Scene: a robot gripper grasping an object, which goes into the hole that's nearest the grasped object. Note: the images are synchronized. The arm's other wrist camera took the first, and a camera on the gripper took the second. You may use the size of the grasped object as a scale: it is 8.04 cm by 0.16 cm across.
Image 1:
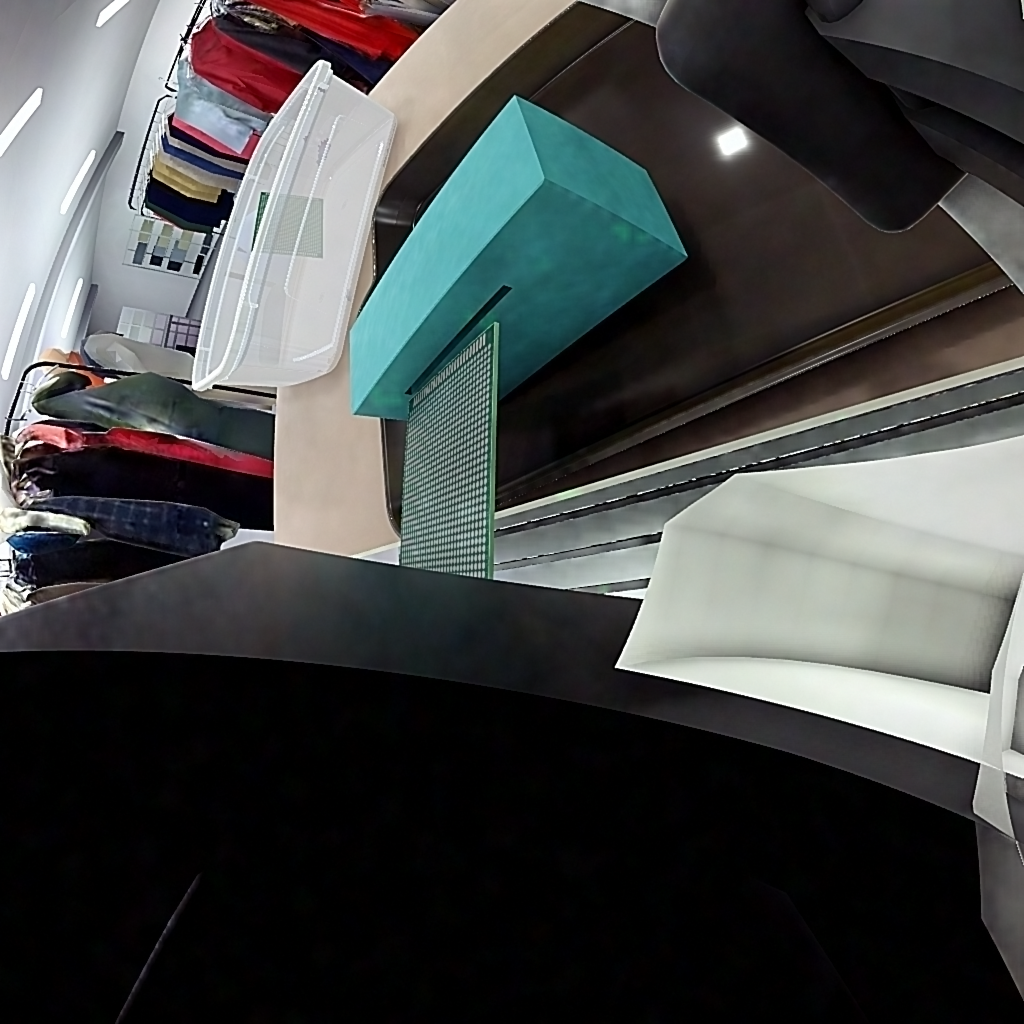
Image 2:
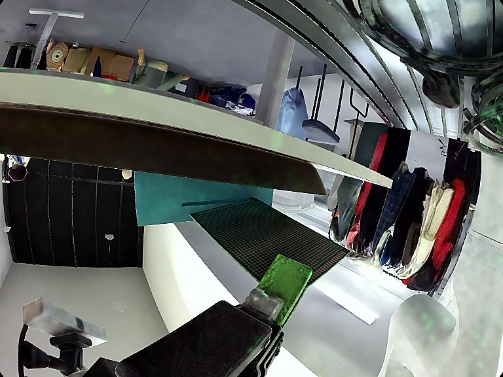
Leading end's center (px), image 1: (446, 367)
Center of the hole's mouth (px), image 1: (450, 347)
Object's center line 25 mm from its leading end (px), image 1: (442, 426)
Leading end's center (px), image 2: (225, 205)
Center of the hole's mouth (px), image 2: (220, 201)
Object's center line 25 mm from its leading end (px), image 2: (240, 216)
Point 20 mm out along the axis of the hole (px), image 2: (228, 207)
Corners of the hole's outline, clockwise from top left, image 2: (181, 202), (254, 197), (253, 200), (181, 206)
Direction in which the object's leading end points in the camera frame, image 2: [-0.63, -0.33, 0.70]
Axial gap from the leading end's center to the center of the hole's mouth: 9.0 mm
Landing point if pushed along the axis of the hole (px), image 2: (221, 203)
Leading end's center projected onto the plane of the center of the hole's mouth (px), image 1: (444, 348)
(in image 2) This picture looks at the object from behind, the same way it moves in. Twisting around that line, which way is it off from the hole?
Counterclockwise.
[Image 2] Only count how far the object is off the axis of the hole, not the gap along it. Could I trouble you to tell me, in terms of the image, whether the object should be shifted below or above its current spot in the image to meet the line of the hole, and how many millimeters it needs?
Above, 2.0 mm
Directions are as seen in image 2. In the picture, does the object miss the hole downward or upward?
It misses downward in the picture.
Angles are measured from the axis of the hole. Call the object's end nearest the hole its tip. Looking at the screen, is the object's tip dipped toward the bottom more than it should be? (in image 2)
No
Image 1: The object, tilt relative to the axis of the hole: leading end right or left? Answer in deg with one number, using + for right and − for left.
+9
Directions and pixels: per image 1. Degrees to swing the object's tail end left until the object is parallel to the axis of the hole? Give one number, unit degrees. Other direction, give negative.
-9
